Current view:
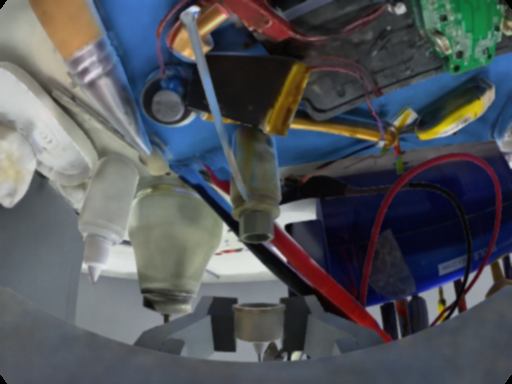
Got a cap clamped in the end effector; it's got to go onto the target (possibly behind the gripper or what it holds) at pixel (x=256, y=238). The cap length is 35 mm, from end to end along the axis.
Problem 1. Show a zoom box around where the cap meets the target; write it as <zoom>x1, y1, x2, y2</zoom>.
<zoom>160, 194, 350, 384</zoom>
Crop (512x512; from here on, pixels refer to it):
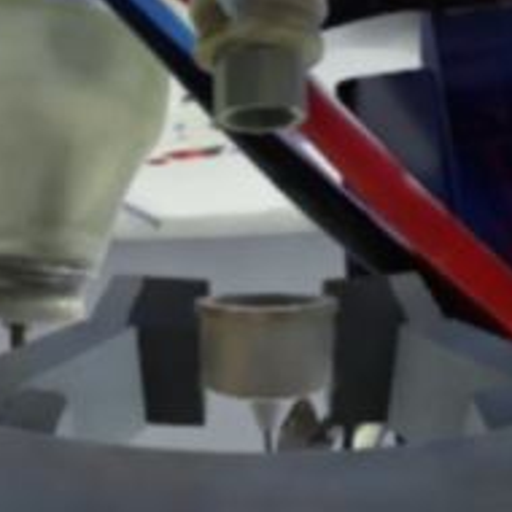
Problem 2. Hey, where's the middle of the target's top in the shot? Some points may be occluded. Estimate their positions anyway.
(261, 119)
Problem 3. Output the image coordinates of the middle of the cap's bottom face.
(266, 300)
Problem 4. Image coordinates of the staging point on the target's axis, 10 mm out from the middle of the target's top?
(263, 185)
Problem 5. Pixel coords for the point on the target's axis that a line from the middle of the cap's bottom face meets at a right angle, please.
(267, 300)
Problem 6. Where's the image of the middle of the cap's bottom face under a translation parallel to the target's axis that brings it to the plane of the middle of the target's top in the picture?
(260, 123)
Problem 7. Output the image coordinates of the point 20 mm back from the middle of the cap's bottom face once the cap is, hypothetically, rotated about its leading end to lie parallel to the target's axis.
(270, 438)
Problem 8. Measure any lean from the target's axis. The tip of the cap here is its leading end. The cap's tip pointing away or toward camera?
toward
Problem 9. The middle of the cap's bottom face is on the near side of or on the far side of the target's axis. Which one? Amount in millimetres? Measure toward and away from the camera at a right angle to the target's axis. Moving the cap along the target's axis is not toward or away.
Far side, 1.9 mm
